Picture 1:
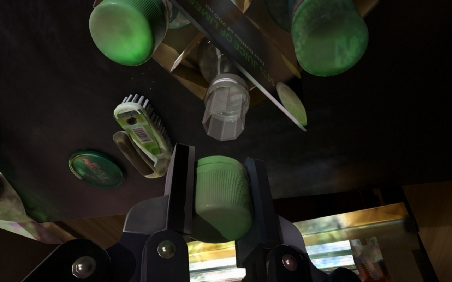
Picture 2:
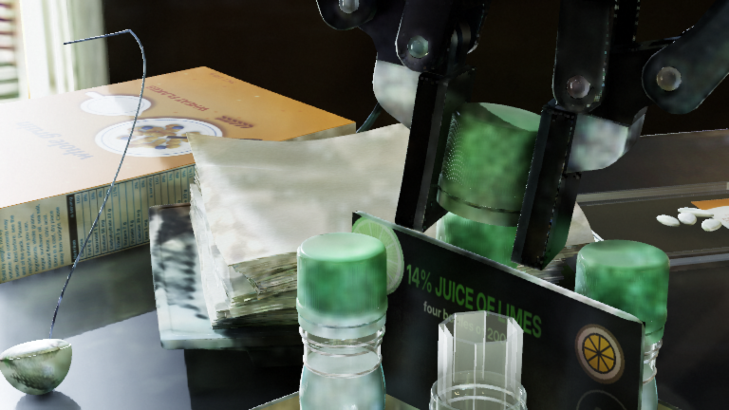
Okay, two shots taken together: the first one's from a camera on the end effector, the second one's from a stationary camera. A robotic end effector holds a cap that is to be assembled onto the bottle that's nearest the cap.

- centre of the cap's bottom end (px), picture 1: (216,176)
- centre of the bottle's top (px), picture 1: (223,126)
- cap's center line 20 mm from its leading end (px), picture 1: (218,220)
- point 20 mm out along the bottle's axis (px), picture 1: (218,156)
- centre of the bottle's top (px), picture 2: (480,327)
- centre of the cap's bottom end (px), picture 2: (487,208)
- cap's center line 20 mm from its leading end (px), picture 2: (503,127)
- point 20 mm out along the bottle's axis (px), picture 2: (483,251)
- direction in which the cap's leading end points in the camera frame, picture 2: [-0.16, 0.94, 0.31]
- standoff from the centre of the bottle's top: 31.3 mm
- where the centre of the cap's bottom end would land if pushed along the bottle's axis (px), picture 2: (483,327)
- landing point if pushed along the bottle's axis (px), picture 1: (224,126)
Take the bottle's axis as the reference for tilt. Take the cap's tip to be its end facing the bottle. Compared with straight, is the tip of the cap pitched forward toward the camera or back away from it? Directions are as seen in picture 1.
The tip is pitched back away from the camera.
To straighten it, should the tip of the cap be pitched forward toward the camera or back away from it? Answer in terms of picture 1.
The tip should be pitched forward toward the camera.
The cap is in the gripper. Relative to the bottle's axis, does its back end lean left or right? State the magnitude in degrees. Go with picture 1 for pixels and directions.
right, 9.0 deg
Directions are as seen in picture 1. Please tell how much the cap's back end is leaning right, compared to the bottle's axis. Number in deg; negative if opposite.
9.0
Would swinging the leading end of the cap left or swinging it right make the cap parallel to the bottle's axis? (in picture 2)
right
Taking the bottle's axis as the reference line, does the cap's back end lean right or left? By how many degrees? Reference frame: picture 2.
right, 9.2 deg
